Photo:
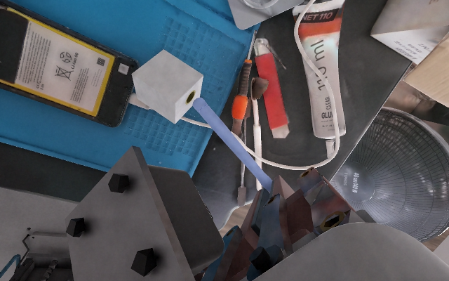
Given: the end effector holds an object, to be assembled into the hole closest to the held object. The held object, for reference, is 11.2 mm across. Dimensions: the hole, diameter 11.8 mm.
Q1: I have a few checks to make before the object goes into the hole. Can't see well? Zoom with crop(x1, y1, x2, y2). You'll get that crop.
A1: crop(150, 80, 250, 180)
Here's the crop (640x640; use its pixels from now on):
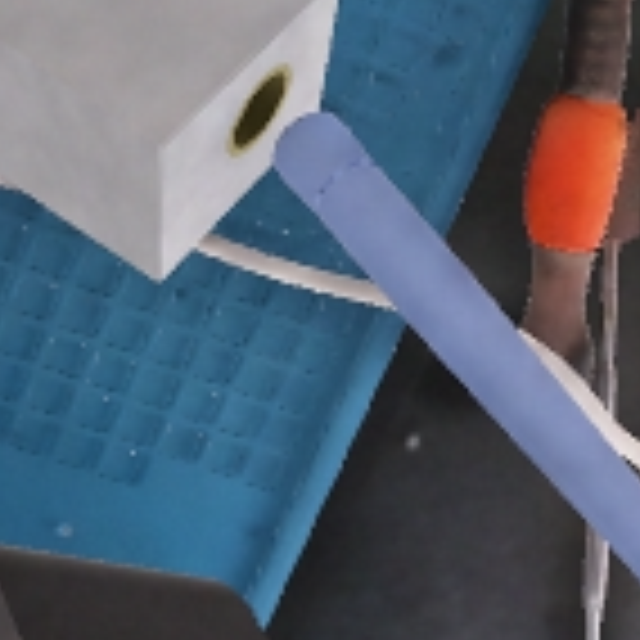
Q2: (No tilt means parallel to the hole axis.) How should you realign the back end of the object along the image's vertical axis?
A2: Tilt it up
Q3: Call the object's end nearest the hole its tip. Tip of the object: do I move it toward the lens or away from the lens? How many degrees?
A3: Toward the lens, 14°
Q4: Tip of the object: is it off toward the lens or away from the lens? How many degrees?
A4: Away from the lens, 14°
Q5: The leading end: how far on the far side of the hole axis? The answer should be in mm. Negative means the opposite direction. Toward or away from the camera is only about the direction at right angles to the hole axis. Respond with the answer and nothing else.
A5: 0.1
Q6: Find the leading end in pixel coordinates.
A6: (299, 135)
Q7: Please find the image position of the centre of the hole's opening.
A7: (260, 111)
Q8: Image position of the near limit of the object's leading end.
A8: (284, 122)
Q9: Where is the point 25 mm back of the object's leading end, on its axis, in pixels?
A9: (411, 264)
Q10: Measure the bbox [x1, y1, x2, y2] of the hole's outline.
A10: [233, 73, 285, 148]
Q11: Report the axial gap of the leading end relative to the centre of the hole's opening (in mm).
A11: 6.5
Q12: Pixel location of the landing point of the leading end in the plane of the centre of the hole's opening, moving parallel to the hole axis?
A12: (261, 110)
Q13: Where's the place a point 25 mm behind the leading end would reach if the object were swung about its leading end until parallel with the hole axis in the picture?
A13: (451, 236)
